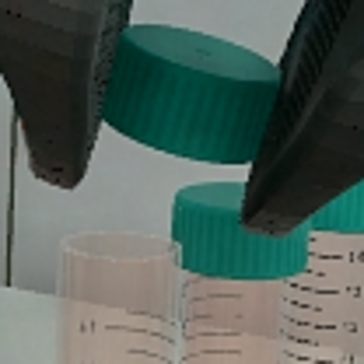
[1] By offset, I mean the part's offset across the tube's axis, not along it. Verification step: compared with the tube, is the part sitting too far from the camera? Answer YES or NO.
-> NO

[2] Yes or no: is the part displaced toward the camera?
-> Yes

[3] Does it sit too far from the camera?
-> No.

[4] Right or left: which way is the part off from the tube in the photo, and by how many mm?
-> Right, 7.0 mm

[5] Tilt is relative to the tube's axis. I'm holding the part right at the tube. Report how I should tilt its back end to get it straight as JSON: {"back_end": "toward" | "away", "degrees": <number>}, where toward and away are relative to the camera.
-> {"back_end": "away", "degrees": 7}

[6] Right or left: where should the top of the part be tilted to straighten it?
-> left
